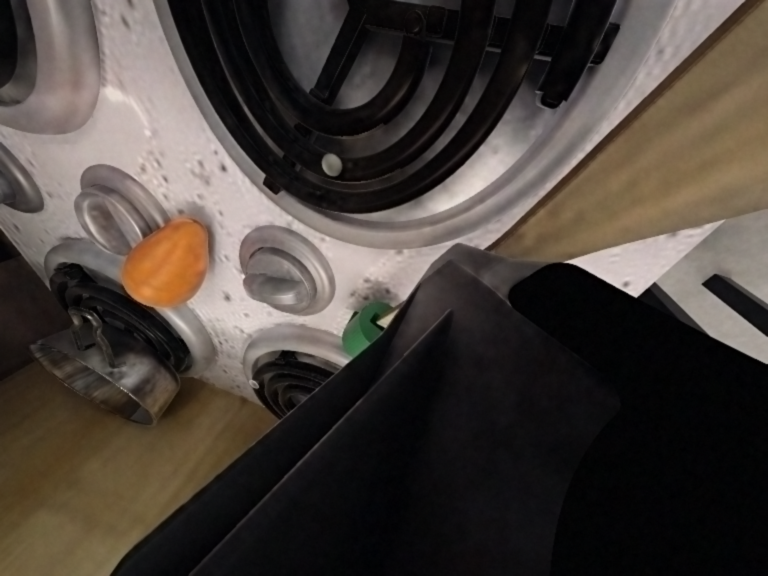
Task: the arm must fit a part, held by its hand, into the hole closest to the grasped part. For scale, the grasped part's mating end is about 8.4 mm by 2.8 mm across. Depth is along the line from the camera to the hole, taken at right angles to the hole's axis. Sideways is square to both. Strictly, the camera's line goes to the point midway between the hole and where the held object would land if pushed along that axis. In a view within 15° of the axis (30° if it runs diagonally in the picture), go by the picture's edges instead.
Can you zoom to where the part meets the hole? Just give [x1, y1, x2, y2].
[340, 280, 440, 380]
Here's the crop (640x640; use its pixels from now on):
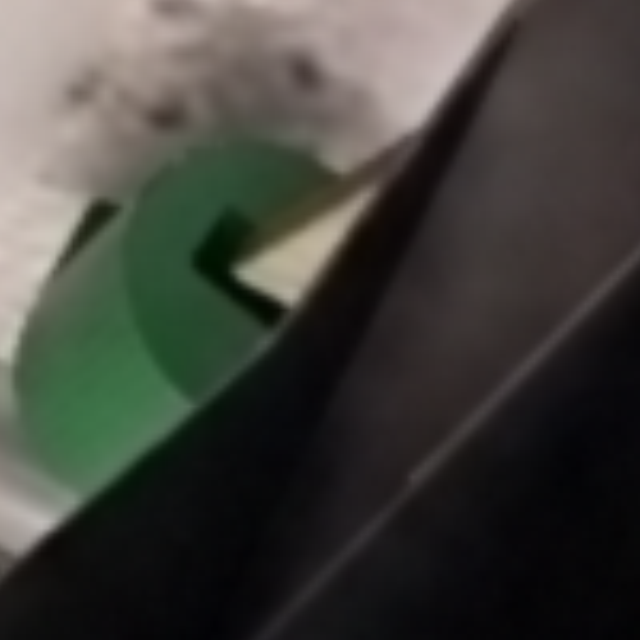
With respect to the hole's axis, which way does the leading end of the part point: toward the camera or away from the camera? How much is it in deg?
Away, 8°
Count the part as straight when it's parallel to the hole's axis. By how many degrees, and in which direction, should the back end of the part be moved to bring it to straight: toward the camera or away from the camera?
8°, away from the camera
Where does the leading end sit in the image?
[285, 281]
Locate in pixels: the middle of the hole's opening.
[272, 284]
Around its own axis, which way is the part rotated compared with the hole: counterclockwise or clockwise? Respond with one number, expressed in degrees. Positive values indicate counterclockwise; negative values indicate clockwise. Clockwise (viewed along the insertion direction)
10
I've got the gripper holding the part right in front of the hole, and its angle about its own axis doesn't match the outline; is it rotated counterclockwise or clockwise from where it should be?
It's rotated 10° counterclockwise from where it should be.
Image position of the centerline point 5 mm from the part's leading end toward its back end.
[313, 266]
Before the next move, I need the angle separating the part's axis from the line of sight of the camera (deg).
25°
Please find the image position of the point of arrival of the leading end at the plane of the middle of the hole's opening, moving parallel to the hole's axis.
[276, 288]
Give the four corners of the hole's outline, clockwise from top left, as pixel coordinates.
[228, 203], [354, 304], [317, 367], [186, 263]
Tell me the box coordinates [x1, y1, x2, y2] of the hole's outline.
[186, 203, 354, 367]
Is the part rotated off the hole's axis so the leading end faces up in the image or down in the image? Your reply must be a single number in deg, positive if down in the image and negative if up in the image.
-3
